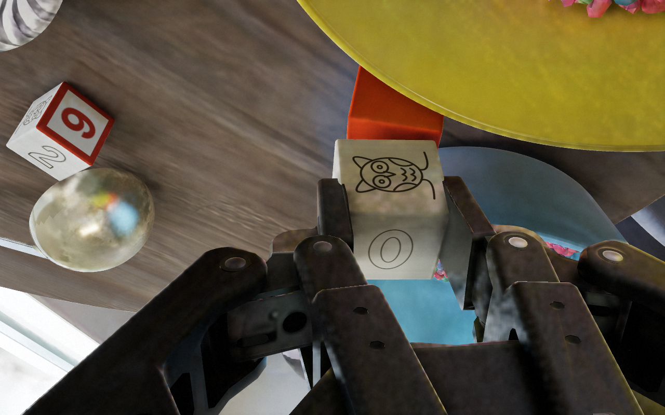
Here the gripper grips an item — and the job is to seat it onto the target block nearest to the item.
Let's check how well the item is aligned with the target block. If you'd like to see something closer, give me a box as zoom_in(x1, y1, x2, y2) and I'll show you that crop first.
zoom_in(270, 50, 510, 290)
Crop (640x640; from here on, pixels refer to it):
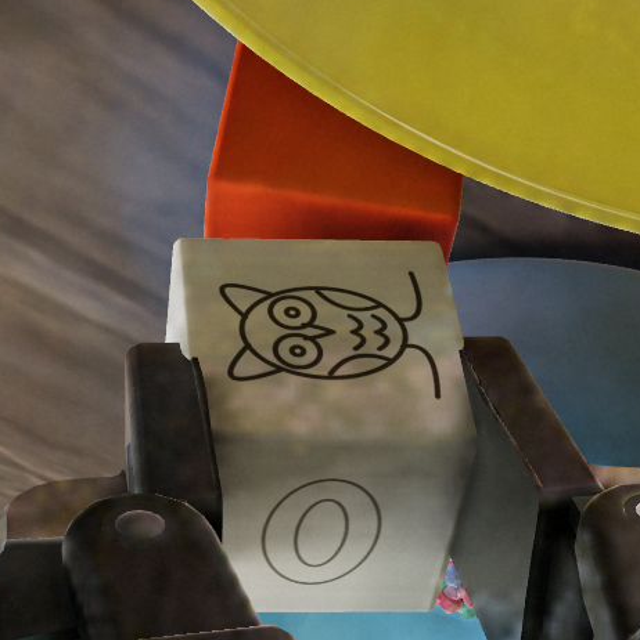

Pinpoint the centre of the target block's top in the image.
(319, 281)

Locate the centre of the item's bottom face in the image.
(292, 331)

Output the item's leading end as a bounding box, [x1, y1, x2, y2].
[158, 233, 442, 416]

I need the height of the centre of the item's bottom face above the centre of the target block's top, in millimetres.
8.0 mm

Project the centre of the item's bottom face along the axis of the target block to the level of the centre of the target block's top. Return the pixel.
(301, 278)

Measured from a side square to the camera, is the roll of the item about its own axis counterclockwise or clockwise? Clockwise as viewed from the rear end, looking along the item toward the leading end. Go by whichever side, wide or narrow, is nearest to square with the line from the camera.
clockwise

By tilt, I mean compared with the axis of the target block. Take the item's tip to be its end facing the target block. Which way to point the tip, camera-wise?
Toward the camera.

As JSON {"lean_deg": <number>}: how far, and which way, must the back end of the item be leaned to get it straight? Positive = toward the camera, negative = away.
{"lean_deg": -7.5}

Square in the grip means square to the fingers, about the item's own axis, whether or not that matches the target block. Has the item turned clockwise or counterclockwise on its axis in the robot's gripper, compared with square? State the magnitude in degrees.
clockwise, 0.5 deg

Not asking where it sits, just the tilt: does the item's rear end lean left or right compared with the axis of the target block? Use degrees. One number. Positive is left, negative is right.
-12.3
